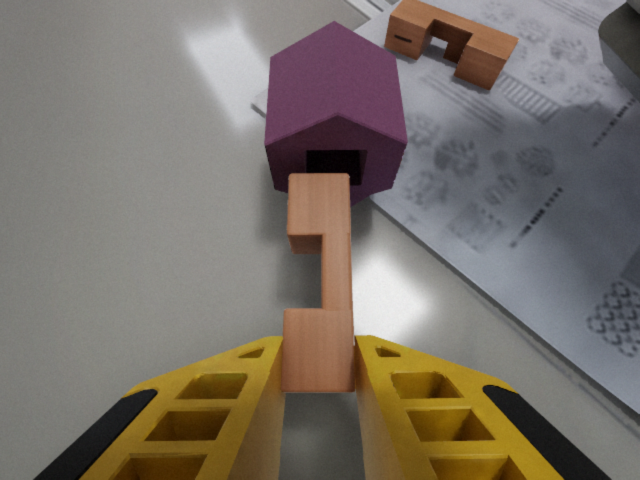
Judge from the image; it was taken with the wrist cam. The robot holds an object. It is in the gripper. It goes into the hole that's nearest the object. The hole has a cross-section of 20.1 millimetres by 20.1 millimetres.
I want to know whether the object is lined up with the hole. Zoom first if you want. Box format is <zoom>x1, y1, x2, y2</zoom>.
<zoom>140, 80, 470, 410</zoom>
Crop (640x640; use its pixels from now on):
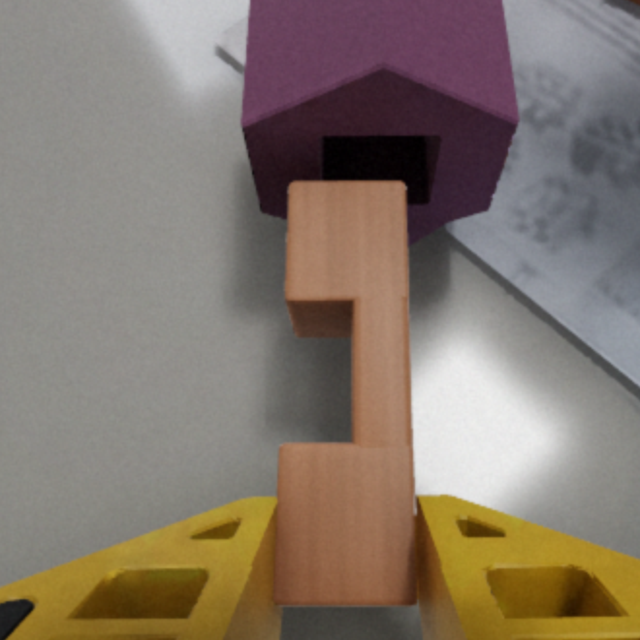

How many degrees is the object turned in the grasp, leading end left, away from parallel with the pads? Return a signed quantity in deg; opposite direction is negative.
-1

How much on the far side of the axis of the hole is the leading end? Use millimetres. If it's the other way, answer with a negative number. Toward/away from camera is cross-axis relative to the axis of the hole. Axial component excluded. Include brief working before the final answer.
Leading end at [348, 207], hole at [377, 173]
Gap along the axis ≈ 6.7 mm
Pushed straight in, it lands at [347, 175]
Its miss has a component of 1.1 px away from the camera
Scale that way ≈ 3.4 px/mm
Offset = 1.1 / 3.4 = 0.3 mm
Answer: +0.3

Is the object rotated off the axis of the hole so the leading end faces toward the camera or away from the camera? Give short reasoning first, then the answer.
If it were straight, the object would be seen about 57° from end-on
It's seen about 61° from end-on
Its back end leans 61 - 57 = 4° away from the camera, so its leading end points toward the camera
Answer: toward

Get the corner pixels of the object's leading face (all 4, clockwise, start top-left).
[287, 178], [406, 178], [399, 232], [298, 232]

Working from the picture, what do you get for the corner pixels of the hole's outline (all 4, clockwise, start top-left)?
[317, 136], [442, 135], [429, 204], [322, 205]

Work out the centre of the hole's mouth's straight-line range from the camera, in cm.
11.9 cm

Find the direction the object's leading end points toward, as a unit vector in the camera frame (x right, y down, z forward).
[0.00, -0.94, 0.35]

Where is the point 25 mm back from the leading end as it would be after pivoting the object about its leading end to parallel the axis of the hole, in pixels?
[349, 343]
